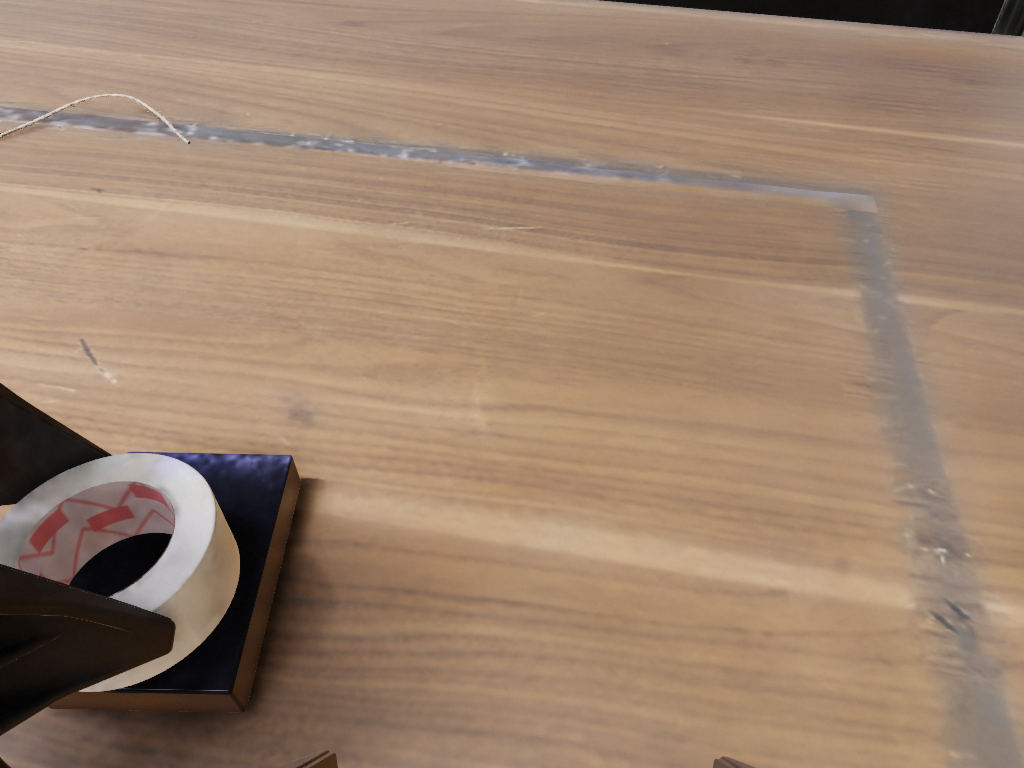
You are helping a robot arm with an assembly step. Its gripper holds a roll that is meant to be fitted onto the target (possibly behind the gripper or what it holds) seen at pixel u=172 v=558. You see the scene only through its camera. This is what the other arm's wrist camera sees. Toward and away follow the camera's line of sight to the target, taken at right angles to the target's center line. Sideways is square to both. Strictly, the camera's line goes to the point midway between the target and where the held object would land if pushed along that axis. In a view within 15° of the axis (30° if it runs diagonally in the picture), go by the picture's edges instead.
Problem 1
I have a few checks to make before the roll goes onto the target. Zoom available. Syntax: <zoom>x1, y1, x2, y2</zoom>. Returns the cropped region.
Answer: <zoom>0, 318, 450, 768</zoom>
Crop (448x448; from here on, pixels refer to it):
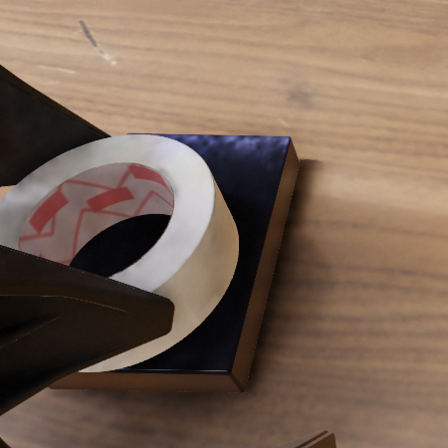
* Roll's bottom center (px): (132, 269)
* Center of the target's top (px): (172, 239)
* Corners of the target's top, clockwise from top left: (125, 131), (291, 134), (230, 375), (20, 370)
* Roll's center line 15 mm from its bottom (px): (114, 243)
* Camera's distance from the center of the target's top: 29.5 cm
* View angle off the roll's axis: 39.6 degrees
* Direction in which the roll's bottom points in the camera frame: [0.01, 0.72, 0.70]
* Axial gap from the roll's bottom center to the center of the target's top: 16 mm
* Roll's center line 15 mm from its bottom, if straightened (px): (114, 247)
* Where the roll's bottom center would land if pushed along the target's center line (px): (150, 291)

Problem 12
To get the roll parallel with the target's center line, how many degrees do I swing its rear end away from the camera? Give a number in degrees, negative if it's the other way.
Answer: -4.1

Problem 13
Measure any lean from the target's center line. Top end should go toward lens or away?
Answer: toward

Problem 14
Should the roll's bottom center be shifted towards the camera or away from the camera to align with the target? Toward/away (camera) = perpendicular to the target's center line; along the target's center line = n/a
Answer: Away

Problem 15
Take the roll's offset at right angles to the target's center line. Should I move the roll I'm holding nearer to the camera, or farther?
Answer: I should move it farther.
